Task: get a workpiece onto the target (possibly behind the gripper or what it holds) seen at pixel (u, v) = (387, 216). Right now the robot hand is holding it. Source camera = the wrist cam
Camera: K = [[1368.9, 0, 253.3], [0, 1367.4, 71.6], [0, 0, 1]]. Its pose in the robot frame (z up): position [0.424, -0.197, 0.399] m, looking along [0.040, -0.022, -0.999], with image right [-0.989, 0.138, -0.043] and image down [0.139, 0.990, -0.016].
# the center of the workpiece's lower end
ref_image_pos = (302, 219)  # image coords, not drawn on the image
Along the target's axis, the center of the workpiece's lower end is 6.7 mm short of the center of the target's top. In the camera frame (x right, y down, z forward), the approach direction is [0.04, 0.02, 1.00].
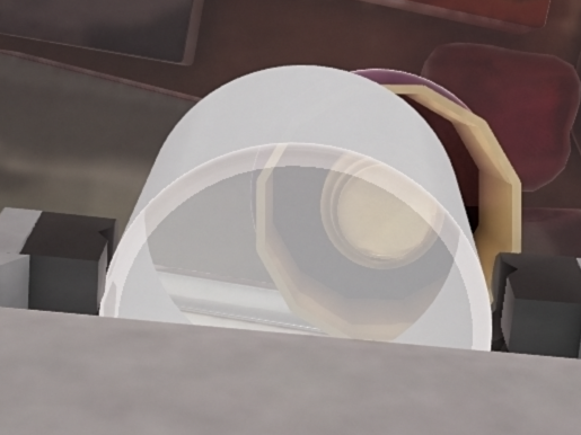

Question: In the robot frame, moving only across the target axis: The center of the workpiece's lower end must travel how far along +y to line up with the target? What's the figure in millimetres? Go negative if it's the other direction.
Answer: 2.1
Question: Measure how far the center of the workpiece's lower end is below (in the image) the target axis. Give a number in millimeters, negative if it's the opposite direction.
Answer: -0.2
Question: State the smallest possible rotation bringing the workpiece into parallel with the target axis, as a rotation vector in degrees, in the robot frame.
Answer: [13, -2, 0]
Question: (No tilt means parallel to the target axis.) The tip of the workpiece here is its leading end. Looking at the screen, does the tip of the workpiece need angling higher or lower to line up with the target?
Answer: Lower
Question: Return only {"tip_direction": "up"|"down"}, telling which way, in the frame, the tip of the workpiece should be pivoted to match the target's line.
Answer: {"tip_direction": "down"}
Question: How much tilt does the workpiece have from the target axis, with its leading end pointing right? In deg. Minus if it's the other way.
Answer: 0
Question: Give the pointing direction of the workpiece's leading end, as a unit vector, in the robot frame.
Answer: [-0.03, -0.22, -0.97]
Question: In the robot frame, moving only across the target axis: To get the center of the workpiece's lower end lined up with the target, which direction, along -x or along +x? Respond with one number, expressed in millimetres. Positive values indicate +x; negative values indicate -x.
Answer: -13.4
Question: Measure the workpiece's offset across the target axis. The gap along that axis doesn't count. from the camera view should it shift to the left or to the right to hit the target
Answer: to the right
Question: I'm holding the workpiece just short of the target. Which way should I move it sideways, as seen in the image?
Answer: Right.
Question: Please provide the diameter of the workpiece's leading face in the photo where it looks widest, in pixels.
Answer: 316
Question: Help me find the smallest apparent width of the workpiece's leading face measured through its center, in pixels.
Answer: 299
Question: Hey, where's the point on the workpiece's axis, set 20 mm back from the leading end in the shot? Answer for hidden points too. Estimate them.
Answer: (301, 264)
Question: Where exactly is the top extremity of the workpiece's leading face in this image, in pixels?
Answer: (301, 64)
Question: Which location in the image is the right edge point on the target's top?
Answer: (524, 217)
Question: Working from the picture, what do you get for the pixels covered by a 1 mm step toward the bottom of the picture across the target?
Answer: 6.3
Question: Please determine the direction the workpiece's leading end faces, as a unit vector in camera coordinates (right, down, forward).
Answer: [0.04, -0.21, 0.98]
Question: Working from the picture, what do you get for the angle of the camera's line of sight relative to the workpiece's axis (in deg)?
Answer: 18
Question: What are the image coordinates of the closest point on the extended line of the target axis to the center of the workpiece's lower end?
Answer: (390, 220)
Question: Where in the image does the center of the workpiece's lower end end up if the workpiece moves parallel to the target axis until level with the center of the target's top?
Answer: (302, 215)
